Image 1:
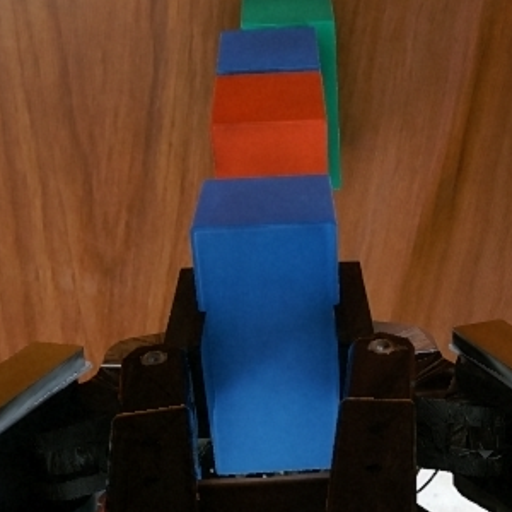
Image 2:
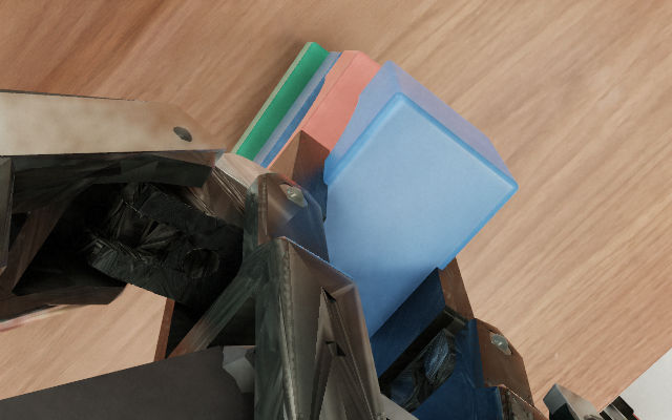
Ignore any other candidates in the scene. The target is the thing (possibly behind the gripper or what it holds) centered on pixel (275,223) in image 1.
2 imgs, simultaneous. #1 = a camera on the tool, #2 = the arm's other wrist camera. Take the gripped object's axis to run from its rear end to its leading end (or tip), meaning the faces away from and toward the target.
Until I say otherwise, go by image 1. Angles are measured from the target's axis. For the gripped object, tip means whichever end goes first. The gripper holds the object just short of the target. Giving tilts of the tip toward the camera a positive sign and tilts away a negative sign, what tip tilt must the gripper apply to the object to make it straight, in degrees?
+12.4°
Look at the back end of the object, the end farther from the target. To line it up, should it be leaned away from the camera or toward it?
Away
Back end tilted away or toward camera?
toward
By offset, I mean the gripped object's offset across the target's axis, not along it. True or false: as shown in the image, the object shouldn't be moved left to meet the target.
True
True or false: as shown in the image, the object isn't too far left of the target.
False
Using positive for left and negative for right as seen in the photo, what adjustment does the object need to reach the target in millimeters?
-1 mm
